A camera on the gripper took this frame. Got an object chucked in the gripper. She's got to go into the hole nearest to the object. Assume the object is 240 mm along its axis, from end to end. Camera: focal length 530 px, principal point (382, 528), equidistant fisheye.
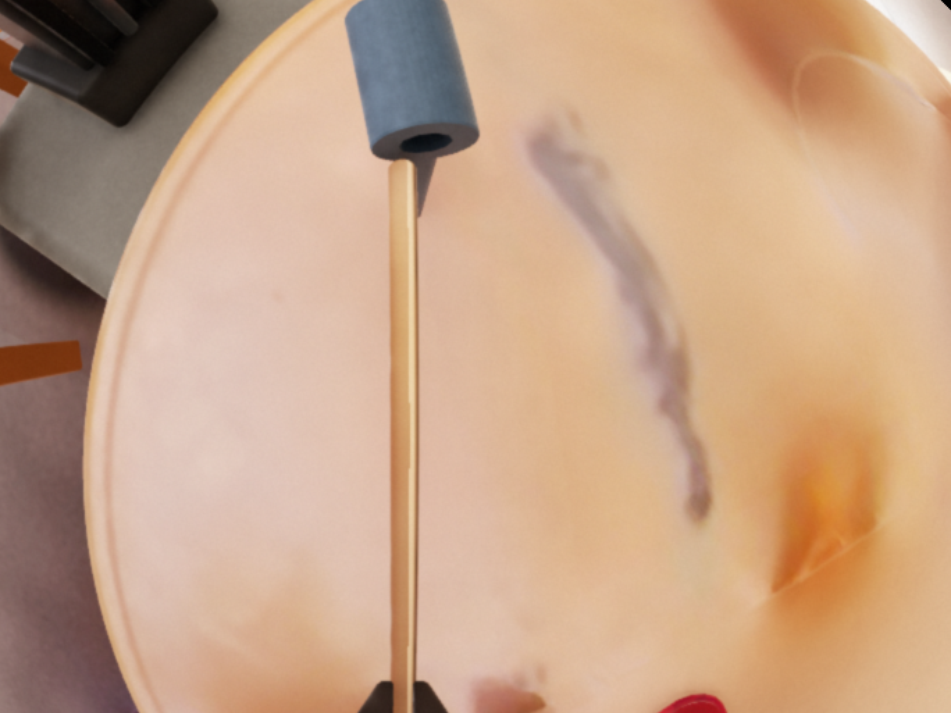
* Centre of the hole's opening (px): (425, 143)
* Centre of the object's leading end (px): (402, 164)
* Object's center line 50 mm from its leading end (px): (404, 401)
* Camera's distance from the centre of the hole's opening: 11.1 cm
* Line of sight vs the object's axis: 60.4 degrees
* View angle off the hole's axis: 69.5 degrees
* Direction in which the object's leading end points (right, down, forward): [0.00, -0.99, -0.17]
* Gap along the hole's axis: 1.8 mm
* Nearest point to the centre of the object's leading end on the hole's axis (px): (427, 151)
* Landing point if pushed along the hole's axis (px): (400, 156)

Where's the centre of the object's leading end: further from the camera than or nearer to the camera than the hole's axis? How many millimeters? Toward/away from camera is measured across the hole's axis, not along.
Further, 5.7 mm

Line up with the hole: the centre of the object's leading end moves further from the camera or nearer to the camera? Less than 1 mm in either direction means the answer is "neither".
Nearer

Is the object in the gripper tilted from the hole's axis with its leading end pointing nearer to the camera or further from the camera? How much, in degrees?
Further, 11.4 degrees

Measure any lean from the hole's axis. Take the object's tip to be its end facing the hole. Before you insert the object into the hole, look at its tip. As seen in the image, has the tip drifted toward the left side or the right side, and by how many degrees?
The right side, 7.9 degrees

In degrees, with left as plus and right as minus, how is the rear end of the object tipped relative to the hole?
+7.9°
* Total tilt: 13.8 degrees
